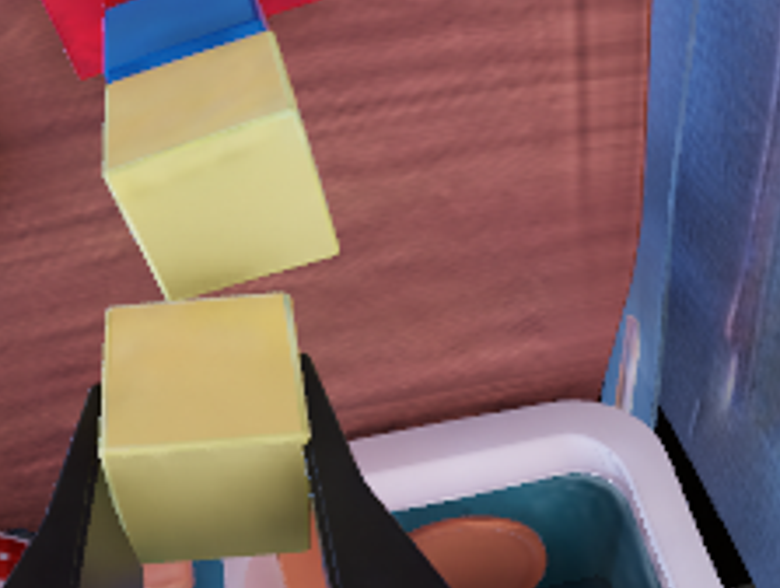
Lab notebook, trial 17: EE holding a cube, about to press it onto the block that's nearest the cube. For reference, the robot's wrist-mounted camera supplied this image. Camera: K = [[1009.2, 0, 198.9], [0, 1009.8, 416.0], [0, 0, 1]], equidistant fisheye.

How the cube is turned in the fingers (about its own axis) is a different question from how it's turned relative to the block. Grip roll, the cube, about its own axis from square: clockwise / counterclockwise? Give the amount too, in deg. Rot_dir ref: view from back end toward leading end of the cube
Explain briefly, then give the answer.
Across its leading end, its midline runs from (118, 369) to (293, 355)
Square in the fingers, that would run from (120, 375) to (292, 349)
So it's rolled about 6° clockwise
Answer: 6 degrees clockwise
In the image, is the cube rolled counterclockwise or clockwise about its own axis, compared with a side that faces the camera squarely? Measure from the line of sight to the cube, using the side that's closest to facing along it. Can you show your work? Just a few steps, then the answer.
Across its leading end, its midline runs from (118, 369) to (293, 355)
Square to the camera, that would run from (117, 366) to (293, 358)
So it's rolled about 3° counterclockwise
Answer: Counterclockwise
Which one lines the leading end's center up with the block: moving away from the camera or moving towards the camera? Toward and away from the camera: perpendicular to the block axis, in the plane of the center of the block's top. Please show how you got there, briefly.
Leading end at (205, 362), block at (227, 214)
Gap along the axis ≈ 8.5 mm
Pushed straight on, it lands at (202, 327)
Its miss has a component of 109.2 px away from the camera
Scale that way ≈ 4.75 px/mm
Offset = 109.2 / 4.75 = 23.0 mm
Answer: Towards
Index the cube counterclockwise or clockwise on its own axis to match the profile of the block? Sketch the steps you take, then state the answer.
Across its leading end, its midline runs from (118, 369) to (293, 355)
Matched to the block, that would run from (123, 383) to (290, 340)
So it's rolled about 14° clockwise
Answer: Counterclockwise
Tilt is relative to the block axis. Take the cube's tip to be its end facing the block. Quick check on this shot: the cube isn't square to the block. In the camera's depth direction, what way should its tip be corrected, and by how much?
Away from the camera, 2°
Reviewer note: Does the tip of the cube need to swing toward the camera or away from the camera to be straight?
The tip needs to swing 2° away from the camera.
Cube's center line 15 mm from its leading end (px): (209, 432)
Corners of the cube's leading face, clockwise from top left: (104, 304), (291, 288), (294, 413), (130, 427)
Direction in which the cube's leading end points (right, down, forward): [-0.03, -0.76, 0.65]
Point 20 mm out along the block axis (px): (240, 297)
